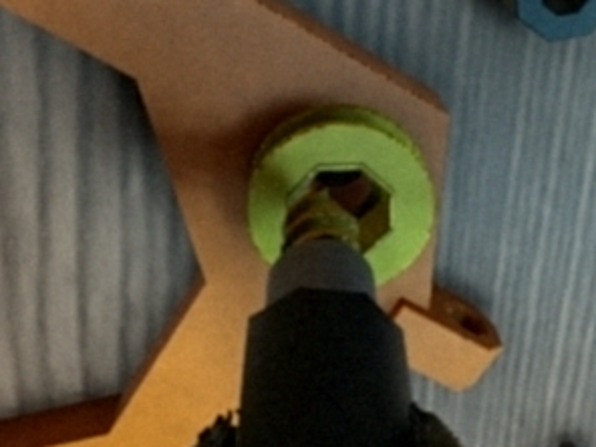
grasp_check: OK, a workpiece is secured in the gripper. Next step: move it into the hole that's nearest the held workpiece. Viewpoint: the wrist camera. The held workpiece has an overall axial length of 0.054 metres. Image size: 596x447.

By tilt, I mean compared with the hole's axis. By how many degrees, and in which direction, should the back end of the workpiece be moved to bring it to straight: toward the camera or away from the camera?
11°, toward the camera
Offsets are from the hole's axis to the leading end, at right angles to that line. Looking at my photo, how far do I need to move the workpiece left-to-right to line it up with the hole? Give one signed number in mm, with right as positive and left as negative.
+3.7 mm
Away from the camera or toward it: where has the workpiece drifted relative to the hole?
Toward it
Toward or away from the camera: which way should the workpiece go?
Away from the camera
